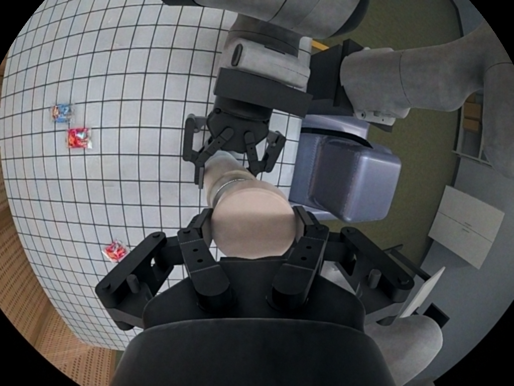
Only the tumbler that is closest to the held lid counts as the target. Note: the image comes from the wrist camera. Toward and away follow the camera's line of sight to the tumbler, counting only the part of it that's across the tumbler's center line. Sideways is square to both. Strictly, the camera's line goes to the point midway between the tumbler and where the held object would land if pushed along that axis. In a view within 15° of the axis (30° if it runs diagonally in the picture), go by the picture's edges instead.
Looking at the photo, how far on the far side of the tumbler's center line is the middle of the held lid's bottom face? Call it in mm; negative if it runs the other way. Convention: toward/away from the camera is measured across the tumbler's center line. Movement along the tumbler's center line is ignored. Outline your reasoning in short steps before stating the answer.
Leading end at (253, 216), tumbler at (239, 205)
Gap along the axis ≈ 38.4 mm
Pushed straight on, it lands at (242, 199)
Its miss has a component of 3.8 px to the near side
Scale that way ≈ 0.88 px/mm
Offset = 3.8 / 0.88 = 4.3 mm
So: -4.3
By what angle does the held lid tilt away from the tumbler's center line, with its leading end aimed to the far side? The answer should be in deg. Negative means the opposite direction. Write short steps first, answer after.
Leading end at (253, 216)
20 mm back along its center line: (253, 227)
If it were straight, that would be at (260, 228)
The difference has a component of 4.0 px to the near side
At about 1.09 px/mm, that's 4.0 / 1.09 = 3.7 mm
Its rear end leans asin(3.7 / 20) = 11° that way, so its leading end points to the far side
So: +11
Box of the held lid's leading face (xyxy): [215, 179, 291, 248]
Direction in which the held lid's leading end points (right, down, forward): [-0.02, -0.30, 0.95]
